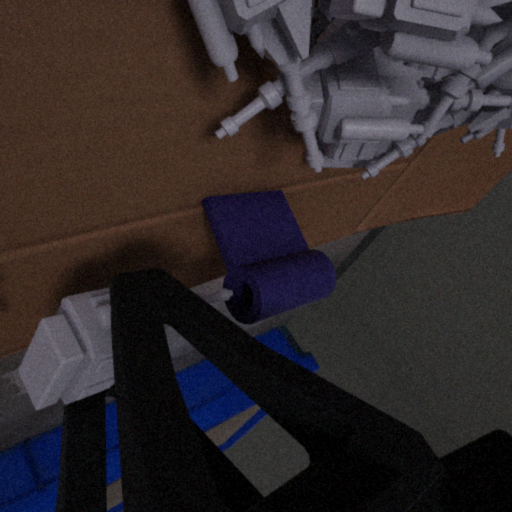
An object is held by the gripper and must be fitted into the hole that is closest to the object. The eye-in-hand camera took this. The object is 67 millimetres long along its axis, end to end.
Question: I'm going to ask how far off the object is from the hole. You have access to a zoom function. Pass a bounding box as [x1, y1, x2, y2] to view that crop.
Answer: [180, 240, 280, 340]
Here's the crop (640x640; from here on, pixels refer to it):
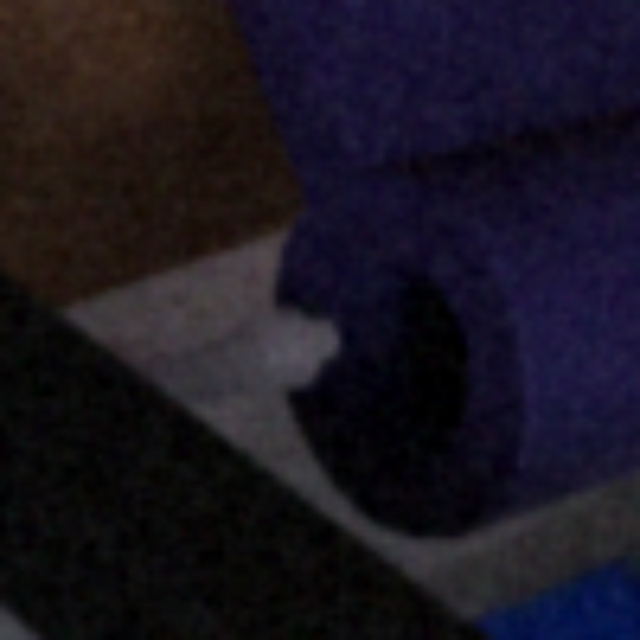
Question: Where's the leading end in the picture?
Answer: (324, 337)
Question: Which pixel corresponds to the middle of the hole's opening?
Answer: (393, 357)
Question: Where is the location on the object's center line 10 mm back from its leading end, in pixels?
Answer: (186, 377)
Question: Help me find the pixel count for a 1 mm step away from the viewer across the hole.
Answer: 12.1
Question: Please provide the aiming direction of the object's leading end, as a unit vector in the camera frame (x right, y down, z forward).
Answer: [0.66, -0.14, 0.74]
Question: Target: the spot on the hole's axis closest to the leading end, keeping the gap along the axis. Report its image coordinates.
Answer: (365, 365)
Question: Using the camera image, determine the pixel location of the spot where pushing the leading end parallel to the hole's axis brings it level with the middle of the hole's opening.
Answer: (352, 329)
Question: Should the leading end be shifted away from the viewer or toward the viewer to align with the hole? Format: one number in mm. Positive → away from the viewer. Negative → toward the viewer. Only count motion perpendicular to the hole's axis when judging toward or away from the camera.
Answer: -2.7
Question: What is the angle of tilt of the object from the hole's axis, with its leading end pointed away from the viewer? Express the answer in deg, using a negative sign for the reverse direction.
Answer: 5.2
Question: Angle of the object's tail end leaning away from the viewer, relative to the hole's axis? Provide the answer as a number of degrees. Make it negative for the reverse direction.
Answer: -5.2
